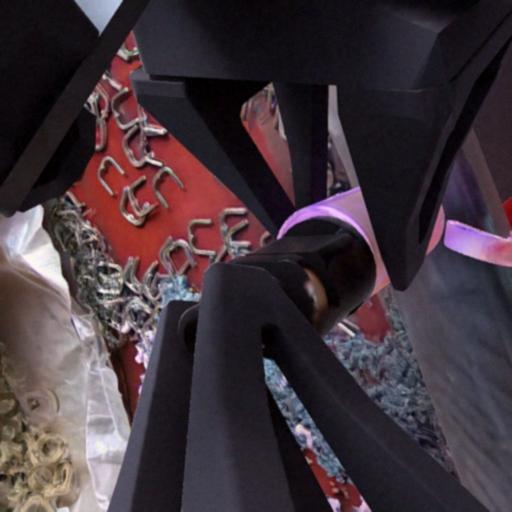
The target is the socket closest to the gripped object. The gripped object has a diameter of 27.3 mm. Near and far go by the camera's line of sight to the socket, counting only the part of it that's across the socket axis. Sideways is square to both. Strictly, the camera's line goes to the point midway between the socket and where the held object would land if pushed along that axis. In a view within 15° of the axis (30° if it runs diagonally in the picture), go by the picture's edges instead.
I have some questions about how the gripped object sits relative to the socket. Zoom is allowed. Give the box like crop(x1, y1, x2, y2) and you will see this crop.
crop(240, 150, 450, 360)
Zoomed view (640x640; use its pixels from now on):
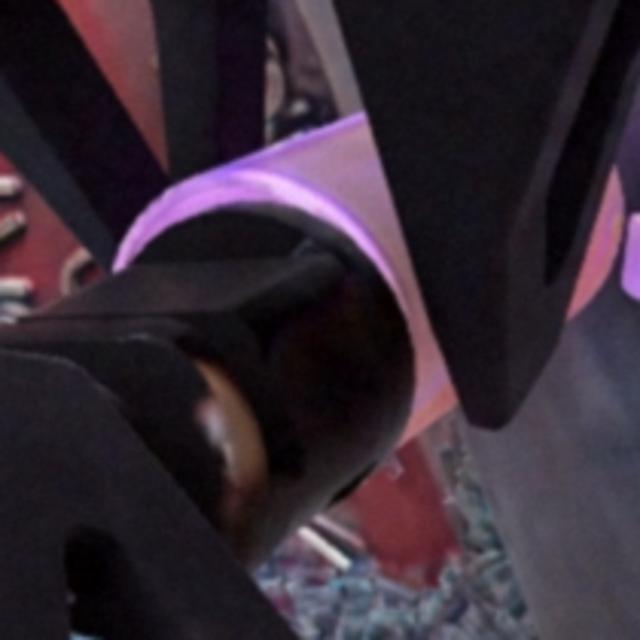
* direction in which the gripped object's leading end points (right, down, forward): [0.56, -0.27, 0.79]

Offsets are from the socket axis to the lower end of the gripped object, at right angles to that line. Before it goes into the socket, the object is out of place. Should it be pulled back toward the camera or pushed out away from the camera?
Pushed out
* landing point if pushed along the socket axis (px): [291, 340]
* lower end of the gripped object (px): [271, 351]
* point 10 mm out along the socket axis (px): [190, 373]
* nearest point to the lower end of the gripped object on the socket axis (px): [226, 353]
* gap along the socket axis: 4 mm
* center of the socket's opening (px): [247, 342]
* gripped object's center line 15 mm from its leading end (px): [186, 404]
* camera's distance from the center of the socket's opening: 15.9 cm
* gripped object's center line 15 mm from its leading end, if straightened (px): [182, 402]

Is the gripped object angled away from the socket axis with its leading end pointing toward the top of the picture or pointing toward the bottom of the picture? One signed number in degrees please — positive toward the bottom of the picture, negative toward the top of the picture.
-1

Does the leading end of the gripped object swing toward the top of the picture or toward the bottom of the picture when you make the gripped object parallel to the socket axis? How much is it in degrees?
1° down
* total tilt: 1°
